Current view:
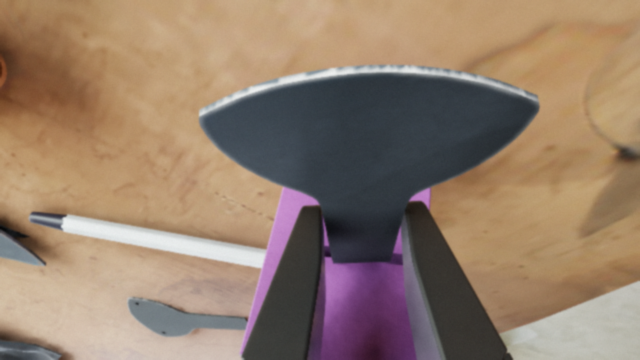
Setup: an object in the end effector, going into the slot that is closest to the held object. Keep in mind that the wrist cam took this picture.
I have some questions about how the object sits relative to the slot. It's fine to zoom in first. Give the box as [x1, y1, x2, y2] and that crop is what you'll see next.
[220, 0, 550, 330]
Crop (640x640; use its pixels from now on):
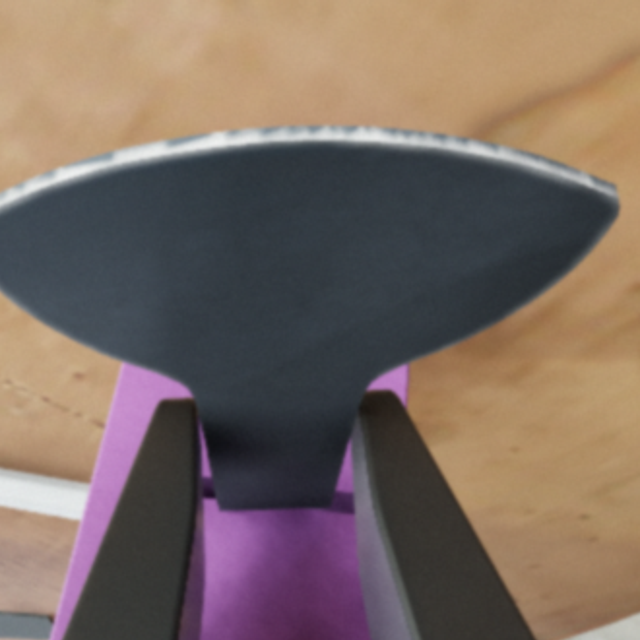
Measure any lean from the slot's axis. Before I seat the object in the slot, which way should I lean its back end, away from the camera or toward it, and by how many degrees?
Away from the camera, by 12 degrees.
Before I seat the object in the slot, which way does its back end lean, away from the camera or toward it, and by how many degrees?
Toward the camera, by 12 degrees.
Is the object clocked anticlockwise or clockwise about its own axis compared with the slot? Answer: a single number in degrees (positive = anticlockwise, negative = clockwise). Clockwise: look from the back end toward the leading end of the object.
+9
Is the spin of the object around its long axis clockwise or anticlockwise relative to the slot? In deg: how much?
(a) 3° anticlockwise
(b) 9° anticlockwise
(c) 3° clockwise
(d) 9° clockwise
b
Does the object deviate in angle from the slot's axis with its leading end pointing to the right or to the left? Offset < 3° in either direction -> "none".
none
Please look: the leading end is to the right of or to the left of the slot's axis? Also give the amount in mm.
0.4 mm left
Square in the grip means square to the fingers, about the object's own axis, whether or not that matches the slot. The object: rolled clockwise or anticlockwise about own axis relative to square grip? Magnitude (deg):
0°
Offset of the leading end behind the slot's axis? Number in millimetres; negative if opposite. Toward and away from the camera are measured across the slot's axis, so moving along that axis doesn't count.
-1.5
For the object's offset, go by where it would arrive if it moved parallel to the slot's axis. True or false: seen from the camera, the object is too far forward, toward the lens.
True
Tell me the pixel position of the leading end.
(274,505)
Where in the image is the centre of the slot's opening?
(277,495)
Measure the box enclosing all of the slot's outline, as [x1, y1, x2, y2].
[195, 476, 360, 515]
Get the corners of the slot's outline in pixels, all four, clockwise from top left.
(199,476), (360,493), (358,515), (195,497)
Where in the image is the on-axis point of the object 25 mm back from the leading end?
(277,424)
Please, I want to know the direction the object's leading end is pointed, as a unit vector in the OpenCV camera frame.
[0.05, 0.46, 0.89]
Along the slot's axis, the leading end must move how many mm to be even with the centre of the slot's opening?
0.2 mm
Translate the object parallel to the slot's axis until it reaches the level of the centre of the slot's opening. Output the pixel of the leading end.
(274,505)
